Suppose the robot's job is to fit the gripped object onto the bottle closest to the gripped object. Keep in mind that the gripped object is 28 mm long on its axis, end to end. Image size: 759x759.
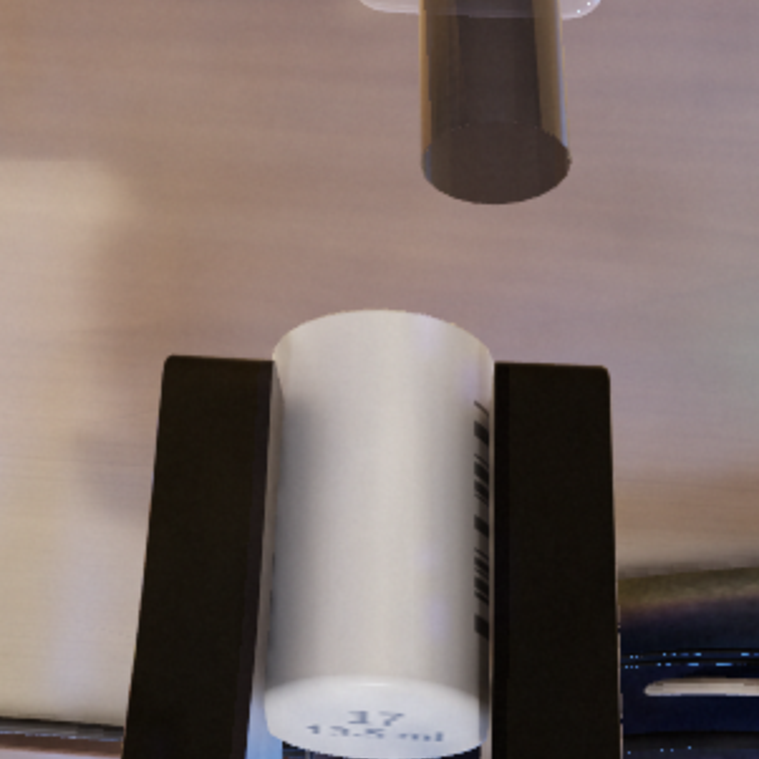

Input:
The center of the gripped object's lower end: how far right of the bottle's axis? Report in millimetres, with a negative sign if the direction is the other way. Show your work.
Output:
Leading end at (382, 363), bottle at (495, 164)
Gap along the axis ≈ 22.4 mm
Pushed straight on, it lands at (384, 129)
Its miss has a component of 110.0 px left
Scale that way ≈ 11.54 px/mm
Offset = 110.0 / 11.54 = 9.5 mm
So: -9.5
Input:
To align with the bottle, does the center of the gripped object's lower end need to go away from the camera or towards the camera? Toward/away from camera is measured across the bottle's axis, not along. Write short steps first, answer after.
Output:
Leading end at (382, 363), bottle at (495, 164)
Gap along the axis ≈ 22.4 mm
Pushed straight on, it lands at (384, 129)
Its miss has a component of 36.2 px towards the camera
Scale that way ≈ 6.59 px/mm
Offset = 36.2 / 6.59 = 5.5 mm
So: Away
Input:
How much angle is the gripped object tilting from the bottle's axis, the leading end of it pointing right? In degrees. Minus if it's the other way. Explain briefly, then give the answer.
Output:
Leading end at (382, 363)
20 mm back along its center line: (377, 617)
If it were straight, that would be at (379, 618)
The difference has a component of 2.7 px left
At about 14.19 px/mm, that's 2.7 / 14.19 = 0.2 mm
Its back end leans asin(0.2 / 20) = 1° that way, so its leading end points right
So: 1
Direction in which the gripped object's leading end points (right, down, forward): [0.07, -0.78, 0.62]
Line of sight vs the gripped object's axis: 62 degrees
